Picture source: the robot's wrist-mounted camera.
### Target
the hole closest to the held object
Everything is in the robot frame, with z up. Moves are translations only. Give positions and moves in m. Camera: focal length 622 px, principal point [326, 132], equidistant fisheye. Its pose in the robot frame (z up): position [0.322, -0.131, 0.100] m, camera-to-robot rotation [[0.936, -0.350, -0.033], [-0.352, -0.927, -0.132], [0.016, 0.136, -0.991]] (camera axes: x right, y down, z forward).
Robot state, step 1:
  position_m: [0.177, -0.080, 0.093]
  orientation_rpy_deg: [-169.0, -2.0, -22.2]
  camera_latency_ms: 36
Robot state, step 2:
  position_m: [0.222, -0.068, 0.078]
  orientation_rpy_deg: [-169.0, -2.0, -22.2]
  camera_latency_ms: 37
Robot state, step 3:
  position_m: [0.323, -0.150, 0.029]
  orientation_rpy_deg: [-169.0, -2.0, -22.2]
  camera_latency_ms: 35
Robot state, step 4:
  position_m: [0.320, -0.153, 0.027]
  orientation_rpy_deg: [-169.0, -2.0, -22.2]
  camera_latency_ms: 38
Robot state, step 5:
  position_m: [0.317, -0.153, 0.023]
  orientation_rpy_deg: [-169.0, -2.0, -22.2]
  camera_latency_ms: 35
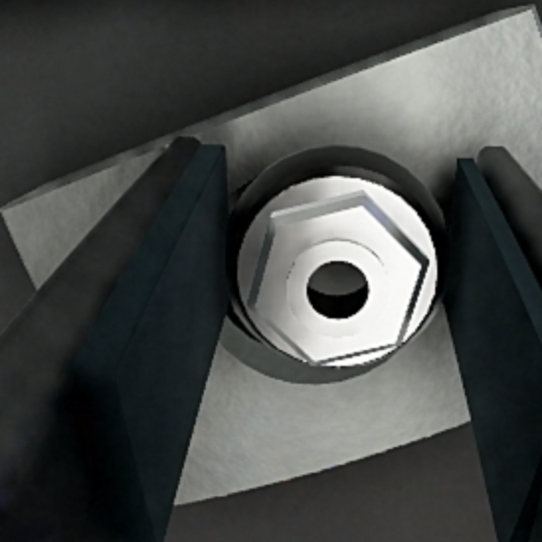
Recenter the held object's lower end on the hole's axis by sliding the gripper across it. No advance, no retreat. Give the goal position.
[0.312, -0.156, 0.023]
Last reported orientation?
[-169.0, -2.0, -22.2]
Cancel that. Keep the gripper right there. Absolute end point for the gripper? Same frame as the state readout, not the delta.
[0.317, -0.153, 0.023]
